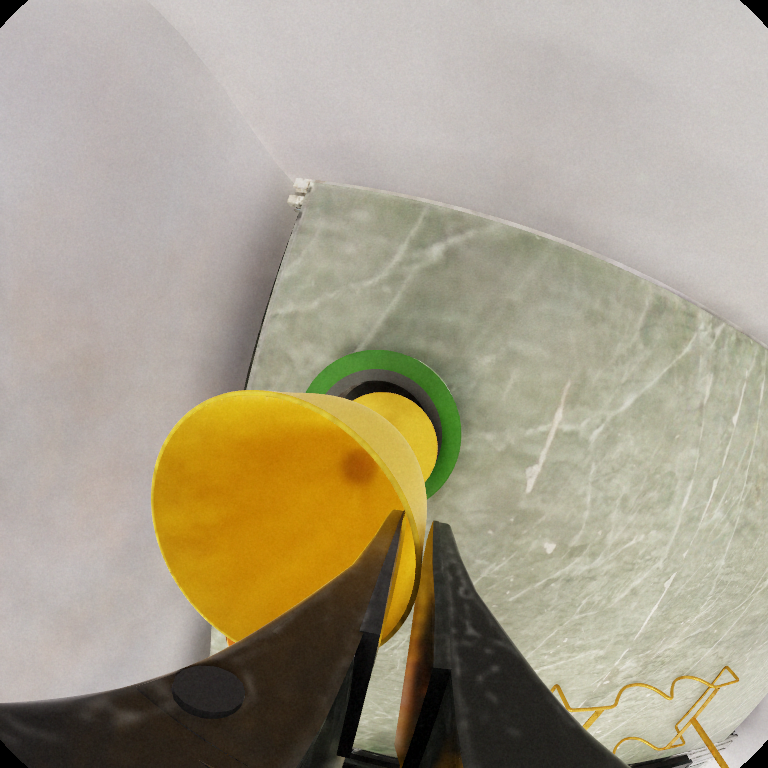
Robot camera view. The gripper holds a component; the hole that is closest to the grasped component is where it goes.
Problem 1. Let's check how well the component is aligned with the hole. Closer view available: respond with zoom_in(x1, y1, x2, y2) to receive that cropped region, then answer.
zoom_in(230, 340, 550, 660)
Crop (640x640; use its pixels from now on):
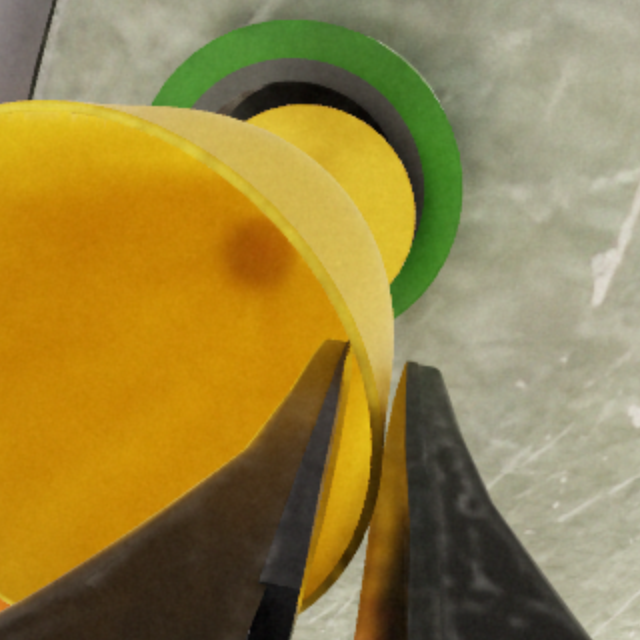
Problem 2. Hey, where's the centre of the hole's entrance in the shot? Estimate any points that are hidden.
[291, 190]
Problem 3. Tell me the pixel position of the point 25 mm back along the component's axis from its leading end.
[289, 227]
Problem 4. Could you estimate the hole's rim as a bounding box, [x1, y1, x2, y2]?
[187, 81, 400, 293]
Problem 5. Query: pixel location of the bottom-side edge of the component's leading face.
[303, 318]
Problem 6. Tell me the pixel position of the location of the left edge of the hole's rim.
[187, 186]
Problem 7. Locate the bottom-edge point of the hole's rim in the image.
[292, 293]
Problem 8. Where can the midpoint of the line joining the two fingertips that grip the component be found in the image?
[383, 340]
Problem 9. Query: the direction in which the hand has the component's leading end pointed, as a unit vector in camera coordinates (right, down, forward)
[0.19, 0.00, 0.98]
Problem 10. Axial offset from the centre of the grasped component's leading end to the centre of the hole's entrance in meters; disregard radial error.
Unclear when looking along the axis: roughly 0.0040 to 0.0310 m. A look from the side would settle it.
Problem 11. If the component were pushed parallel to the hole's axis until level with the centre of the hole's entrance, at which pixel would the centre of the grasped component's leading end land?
[309, 207]
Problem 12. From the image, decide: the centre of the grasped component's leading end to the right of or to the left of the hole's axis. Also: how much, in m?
0.0067 m right
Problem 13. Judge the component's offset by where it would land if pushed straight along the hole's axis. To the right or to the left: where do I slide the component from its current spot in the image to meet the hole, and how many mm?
To the left, 6.7 mm
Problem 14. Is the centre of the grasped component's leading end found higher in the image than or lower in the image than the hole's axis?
Lower
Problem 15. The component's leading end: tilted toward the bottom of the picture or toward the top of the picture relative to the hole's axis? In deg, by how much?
3 deg down
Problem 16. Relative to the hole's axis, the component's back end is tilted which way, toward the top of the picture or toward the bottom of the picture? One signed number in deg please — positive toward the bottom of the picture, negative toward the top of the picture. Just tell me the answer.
-3
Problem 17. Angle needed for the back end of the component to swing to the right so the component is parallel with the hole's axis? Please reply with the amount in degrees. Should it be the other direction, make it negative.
2
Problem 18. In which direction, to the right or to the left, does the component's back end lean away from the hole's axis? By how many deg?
2 deg left
